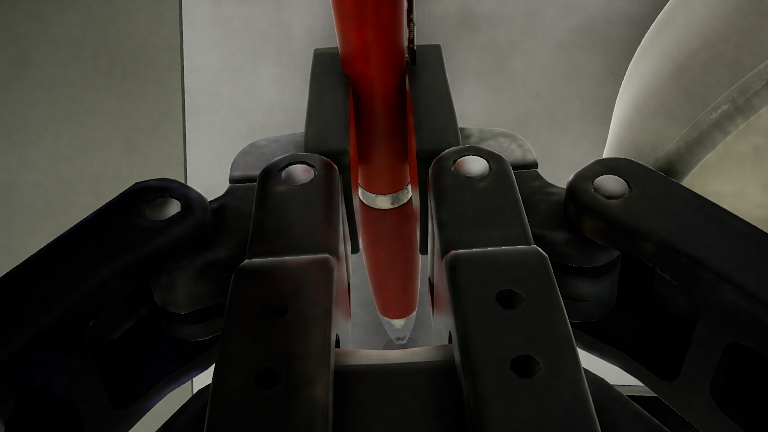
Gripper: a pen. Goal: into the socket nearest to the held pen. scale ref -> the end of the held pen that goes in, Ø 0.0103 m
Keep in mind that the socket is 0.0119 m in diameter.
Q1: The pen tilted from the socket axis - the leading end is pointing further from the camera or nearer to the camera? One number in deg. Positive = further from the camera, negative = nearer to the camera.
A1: -6

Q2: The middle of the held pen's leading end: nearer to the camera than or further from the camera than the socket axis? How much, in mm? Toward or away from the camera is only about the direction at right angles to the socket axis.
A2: further, 0.4 mm

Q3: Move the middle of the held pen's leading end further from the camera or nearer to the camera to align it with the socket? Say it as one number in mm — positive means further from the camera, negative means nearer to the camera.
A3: -0.4

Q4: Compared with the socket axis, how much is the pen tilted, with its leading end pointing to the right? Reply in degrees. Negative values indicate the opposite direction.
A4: -1

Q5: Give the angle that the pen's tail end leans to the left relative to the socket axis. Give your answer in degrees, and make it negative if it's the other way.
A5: -1

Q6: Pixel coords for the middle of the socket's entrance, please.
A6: (402, 355)

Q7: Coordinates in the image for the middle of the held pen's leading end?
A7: (400, 339)

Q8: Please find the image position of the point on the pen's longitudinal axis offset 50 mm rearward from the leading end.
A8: (386, 195)

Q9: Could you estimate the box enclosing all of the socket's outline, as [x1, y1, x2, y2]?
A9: [379, 336, 425, 376]

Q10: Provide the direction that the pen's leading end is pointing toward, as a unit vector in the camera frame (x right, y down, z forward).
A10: [0.07, 0.72, 0.69]

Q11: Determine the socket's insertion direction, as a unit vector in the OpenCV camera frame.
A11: [0.08, 0.64, 0.77]

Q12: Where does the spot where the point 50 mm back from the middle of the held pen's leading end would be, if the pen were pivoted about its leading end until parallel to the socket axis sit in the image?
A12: (383, 214)

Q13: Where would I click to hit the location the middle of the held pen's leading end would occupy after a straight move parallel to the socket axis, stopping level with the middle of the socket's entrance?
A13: (402, 354)
